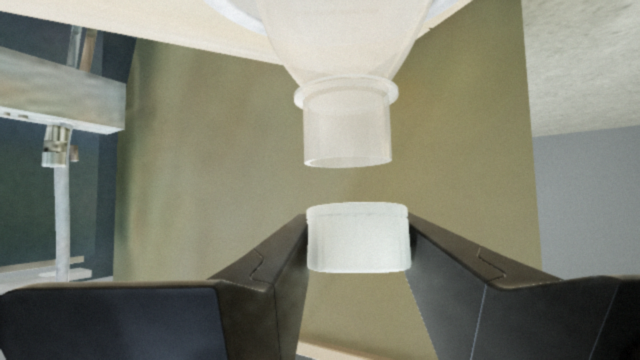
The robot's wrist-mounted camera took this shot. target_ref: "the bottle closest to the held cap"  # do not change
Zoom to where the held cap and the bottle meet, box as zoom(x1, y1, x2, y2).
zoom(250, 120, 430, 300)
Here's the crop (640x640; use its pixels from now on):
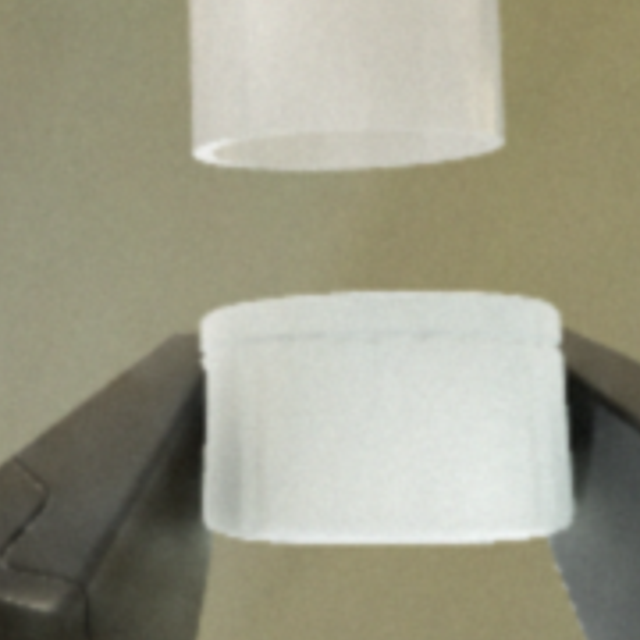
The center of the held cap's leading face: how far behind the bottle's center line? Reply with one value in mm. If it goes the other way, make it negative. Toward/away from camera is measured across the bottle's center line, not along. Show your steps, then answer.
Leading end at [376, 315], bottle at [346, 151]
Gap along the axis ≈ 13.4 mm
Pushed straight on, it lands at [372, 171]
Its miss has a component of 20.5 px away from the viewer
Scale that way ≈ 1.45 px/mm
Offset = 20.5 / 1.45 = 14.1 mm
So: 14.1
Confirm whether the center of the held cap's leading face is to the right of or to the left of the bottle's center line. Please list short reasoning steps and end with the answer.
Leading end at [376, 315], bottle at [346, 151]
Gap along the axis ≈ 13.4 mm
Pushed straight on, it lands at [372, 171]
Its miss has a component of 24.6 px to the right
Scale that way ≈ 11.54 px/mm
Offset = 24.6 / 11.54 = 2.1 mm
So: Right
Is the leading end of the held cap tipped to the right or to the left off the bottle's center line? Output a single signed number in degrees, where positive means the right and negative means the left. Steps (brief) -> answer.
Leading end at [376, 315]
10 mm back along its center line: [381, 425]
If it were straight, that would be at [380, 424]
The difference has a component of 0.6 px to the right
At about 11.04 px/mm, that's 0.6 / 11.04 = 0.1 mm
Its back end leans asin(0.1 / 10) = 1° that way, so its leading end points to the left
So: -1
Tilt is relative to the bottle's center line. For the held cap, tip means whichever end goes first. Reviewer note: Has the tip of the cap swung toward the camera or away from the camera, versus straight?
The tip has swung 8° away from the camera.
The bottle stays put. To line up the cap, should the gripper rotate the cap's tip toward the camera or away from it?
Rotate the tip 8° toward the camera.
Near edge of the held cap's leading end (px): [378, 291]
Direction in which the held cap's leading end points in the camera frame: [-0.01, -0.98, 0.21]
